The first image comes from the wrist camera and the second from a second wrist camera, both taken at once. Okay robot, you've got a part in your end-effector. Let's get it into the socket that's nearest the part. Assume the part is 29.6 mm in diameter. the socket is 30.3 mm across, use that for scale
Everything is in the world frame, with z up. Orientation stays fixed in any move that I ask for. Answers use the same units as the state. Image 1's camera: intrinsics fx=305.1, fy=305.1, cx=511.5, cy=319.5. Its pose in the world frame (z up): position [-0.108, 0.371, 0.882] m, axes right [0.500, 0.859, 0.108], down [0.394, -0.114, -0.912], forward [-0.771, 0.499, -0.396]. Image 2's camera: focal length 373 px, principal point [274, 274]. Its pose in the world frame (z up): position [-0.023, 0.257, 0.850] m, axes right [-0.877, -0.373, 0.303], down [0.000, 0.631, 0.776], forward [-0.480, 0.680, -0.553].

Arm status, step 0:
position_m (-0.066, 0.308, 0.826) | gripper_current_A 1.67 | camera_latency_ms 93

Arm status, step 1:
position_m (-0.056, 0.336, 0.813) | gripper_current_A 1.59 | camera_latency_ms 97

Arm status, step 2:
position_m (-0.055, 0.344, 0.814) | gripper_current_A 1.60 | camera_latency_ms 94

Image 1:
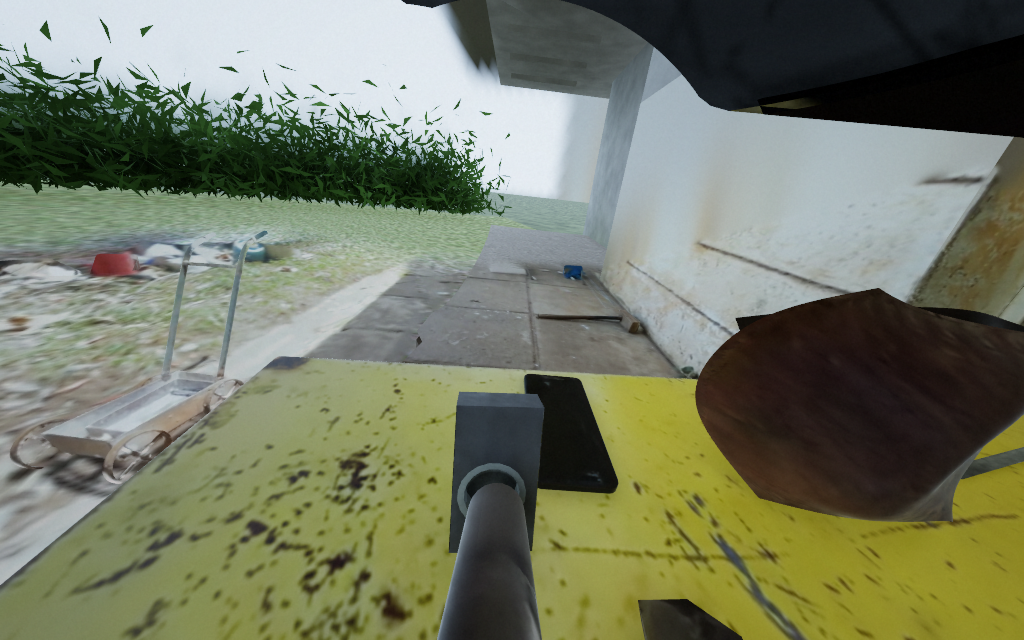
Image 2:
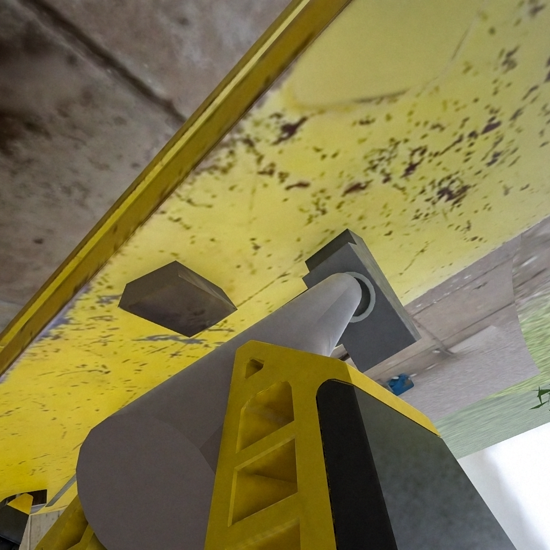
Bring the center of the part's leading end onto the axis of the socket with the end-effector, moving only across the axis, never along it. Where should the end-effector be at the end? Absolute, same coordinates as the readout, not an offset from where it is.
(-0.057, 0.343, 0.819)
